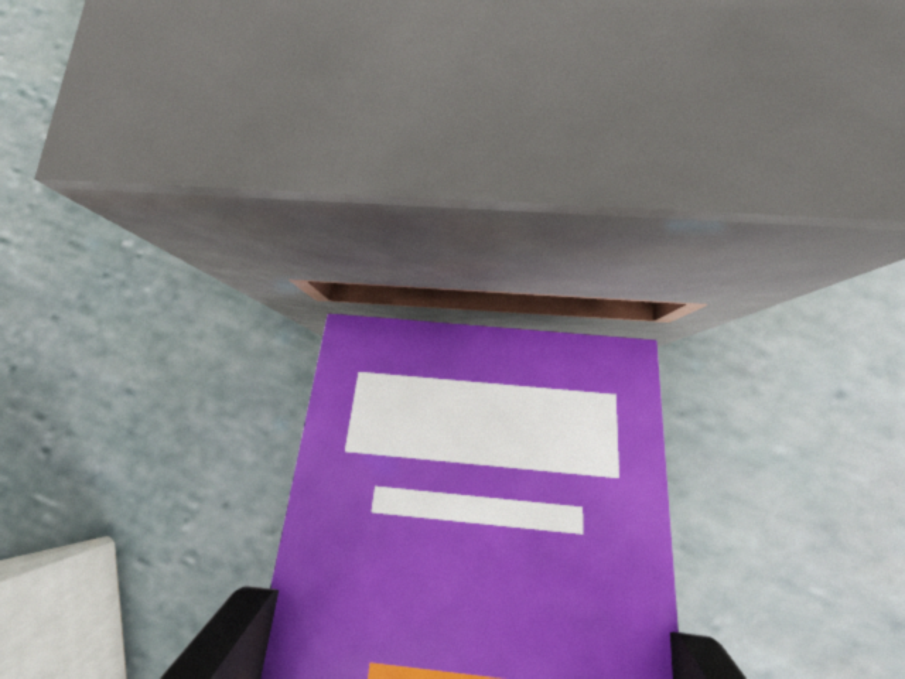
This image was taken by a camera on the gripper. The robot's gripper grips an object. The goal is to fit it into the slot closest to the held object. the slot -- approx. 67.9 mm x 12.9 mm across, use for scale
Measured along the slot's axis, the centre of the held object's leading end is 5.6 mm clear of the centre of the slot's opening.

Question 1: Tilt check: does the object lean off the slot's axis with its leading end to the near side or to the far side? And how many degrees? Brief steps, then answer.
If it were straight, the object would be seen about 78° from end-on
It's seen about 70° from end-on
Its back end leans 78 - 70 = 8° to the near side, so its leading end points to the far side
So: 8° to the far side

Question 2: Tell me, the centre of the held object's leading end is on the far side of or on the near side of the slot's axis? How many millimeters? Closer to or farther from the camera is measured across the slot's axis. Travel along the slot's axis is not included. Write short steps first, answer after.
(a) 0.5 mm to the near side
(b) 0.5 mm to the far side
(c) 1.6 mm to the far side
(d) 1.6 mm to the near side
Leading end at (488, 332), slot at (490, 302)
Gap along the axis ≈ 5.6 mm
Pushed straight in, it lands at (489, 304)
Its miss has a component of 2.3 px to the far side
Scale that way ≈ 1.4 px/mm
Offset = 2.3 / 1.4 = 1.6 mm
So: c
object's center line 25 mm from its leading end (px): (478, 465)
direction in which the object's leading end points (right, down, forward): [0.09, -0.94, 0.32]
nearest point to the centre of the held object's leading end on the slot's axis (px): (489, 330)
